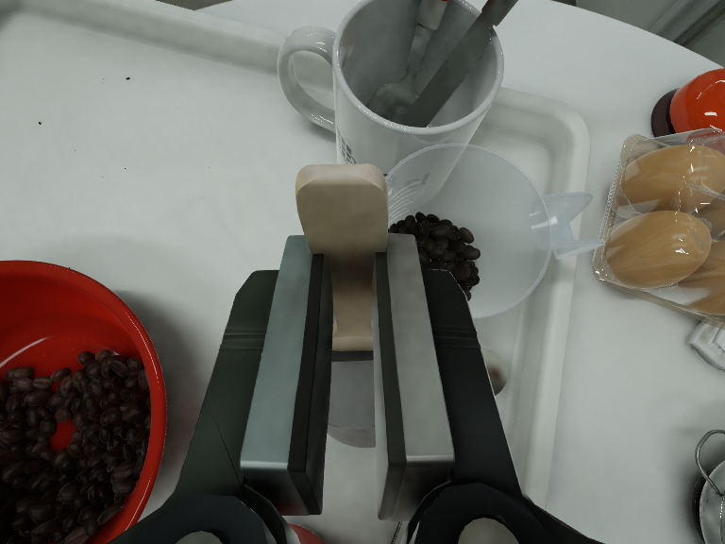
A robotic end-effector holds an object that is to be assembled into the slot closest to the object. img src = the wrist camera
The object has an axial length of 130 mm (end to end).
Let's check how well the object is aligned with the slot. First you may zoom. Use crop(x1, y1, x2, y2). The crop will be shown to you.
crop(190, 100, 550, 460)
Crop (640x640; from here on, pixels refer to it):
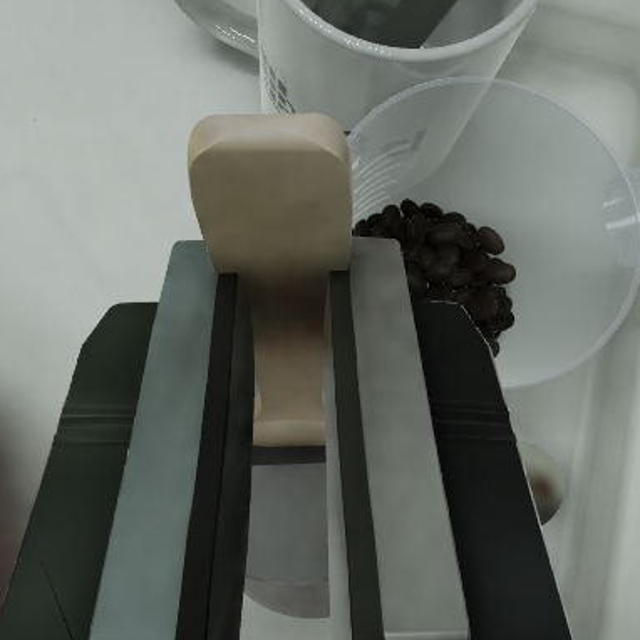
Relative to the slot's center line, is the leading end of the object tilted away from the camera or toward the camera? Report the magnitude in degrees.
15 degrees away
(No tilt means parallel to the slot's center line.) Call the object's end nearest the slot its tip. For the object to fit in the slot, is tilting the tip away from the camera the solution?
No
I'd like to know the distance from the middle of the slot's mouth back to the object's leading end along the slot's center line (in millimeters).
3.2
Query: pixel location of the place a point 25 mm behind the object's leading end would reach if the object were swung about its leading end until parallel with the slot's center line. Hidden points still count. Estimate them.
(282,395)
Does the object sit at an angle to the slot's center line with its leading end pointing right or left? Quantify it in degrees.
2 degrees left
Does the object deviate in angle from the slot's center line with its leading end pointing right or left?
left
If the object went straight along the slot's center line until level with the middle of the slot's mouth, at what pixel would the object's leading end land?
(297,446)
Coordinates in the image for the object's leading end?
(295,441)
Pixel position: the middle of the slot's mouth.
(296,446)
